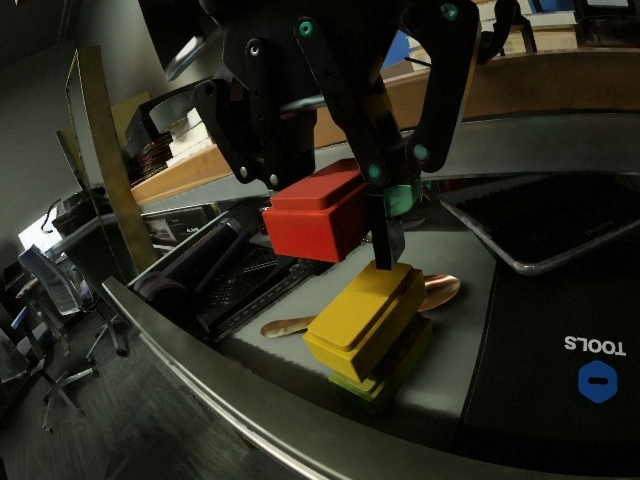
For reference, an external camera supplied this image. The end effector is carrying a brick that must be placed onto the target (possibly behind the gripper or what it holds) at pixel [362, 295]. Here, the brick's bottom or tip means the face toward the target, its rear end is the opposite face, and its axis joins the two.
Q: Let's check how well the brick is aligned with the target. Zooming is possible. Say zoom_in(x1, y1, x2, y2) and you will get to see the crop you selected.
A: zoom_in(190, 110, 500, 420)
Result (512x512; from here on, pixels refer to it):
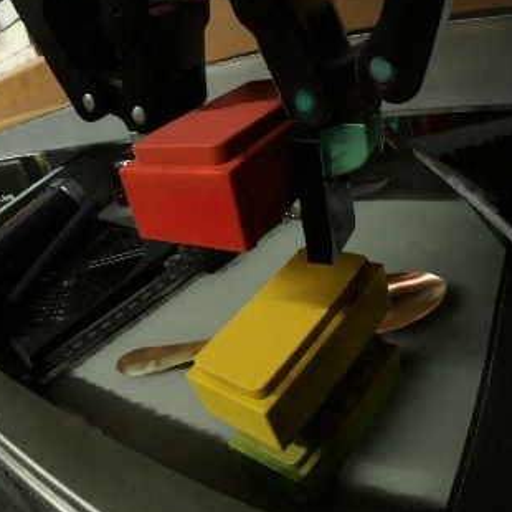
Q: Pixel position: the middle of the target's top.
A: (285, 307)
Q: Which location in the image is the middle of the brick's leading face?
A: (255, 186)
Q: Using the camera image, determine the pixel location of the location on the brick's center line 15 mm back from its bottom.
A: (245, 136)
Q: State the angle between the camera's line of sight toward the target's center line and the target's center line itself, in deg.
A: 51.2
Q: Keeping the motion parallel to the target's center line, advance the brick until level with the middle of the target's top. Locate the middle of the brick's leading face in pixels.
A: (290, 284)
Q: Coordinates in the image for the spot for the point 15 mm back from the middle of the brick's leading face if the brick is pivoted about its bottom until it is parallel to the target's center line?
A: (238, 138)
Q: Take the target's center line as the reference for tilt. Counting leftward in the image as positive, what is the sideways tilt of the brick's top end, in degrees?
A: -7.6°
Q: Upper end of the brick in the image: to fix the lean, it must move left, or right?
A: left
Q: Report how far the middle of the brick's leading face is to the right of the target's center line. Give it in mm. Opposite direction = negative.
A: +4
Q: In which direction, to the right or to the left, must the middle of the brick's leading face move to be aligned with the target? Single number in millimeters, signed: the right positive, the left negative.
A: -4
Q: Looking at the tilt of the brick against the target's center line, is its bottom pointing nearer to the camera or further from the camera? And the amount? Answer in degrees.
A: 1.3° nearer
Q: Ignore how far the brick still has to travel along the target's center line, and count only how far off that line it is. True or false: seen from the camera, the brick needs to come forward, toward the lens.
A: True
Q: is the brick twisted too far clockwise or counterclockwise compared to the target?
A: counterclockwise
